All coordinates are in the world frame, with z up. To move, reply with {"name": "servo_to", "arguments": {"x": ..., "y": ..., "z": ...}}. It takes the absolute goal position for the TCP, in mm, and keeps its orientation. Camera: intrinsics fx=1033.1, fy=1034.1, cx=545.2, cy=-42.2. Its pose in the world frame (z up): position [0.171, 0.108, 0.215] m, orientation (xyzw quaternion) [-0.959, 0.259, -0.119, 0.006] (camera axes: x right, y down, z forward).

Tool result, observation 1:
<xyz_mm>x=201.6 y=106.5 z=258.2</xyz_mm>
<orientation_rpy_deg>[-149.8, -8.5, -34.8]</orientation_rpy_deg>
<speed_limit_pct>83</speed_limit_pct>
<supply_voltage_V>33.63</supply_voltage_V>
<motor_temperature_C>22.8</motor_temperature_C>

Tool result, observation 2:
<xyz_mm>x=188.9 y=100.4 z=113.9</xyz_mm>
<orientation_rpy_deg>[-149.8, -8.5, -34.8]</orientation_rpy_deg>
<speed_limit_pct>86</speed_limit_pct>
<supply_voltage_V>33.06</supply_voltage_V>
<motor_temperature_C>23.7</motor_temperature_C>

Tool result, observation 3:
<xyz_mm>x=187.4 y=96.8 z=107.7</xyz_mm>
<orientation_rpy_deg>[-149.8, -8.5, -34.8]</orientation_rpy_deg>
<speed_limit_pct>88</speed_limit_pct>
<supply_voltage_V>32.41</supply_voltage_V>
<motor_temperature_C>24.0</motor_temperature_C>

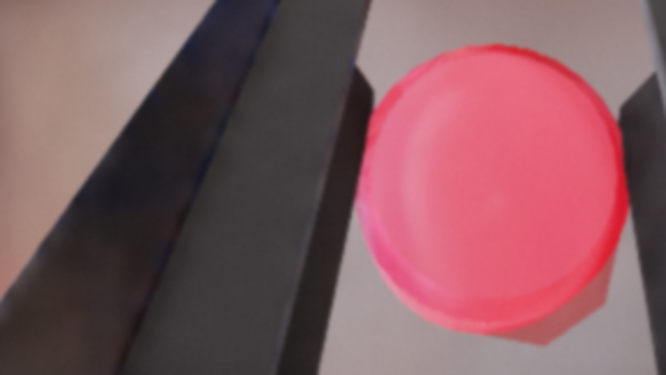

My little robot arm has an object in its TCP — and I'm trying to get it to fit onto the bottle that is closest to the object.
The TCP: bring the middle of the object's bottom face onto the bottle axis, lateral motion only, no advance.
{"name": "servo_to", "arguments": {"x": 189.7, "y": 87.5, "z": 107.7}}

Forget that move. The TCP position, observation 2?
x=188.9 y=100.4 z=113.9

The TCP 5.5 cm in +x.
{"name": "servo_to", "arguments": {"x": 242.4, "y": 96.8, "z": 107.7}}
